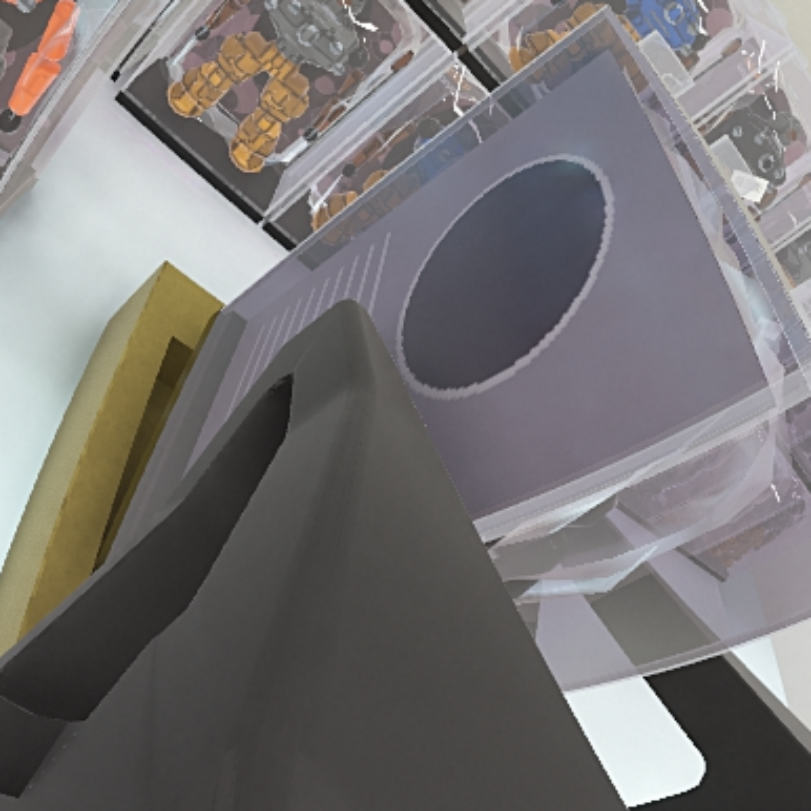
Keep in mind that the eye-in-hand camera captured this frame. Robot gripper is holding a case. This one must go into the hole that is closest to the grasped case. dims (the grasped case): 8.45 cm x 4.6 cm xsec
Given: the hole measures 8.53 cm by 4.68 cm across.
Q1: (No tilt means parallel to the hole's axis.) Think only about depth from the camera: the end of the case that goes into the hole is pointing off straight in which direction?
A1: Away from the camera
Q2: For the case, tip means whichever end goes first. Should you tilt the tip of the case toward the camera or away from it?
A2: toward
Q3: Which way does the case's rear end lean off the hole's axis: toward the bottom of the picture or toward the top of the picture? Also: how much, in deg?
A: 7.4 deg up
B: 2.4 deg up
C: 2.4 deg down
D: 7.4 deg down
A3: C
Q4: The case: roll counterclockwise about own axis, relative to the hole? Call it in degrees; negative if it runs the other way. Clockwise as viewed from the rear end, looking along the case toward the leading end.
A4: -4.7
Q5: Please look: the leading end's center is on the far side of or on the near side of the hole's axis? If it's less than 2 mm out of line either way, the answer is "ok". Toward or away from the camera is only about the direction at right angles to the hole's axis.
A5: ok
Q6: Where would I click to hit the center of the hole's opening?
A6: (211,518)
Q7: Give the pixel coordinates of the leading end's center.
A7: (232,507)
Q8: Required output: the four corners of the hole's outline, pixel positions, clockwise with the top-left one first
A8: (172,335), (306,424), (273,722), (69,653)
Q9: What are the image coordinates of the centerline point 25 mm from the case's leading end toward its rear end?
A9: (302,476)
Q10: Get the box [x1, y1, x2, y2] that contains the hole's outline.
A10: [69, 335, 306, 722]
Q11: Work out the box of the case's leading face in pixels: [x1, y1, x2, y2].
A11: [67, 317, 343, 723]
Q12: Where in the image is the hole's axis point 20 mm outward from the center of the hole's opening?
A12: (262,492)
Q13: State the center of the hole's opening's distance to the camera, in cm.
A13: 15.2 cm
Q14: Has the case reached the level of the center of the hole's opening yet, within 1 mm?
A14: no
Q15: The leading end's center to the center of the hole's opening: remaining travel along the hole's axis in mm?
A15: 10 mm
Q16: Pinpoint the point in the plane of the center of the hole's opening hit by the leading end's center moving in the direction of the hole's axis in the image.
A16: (209,519)
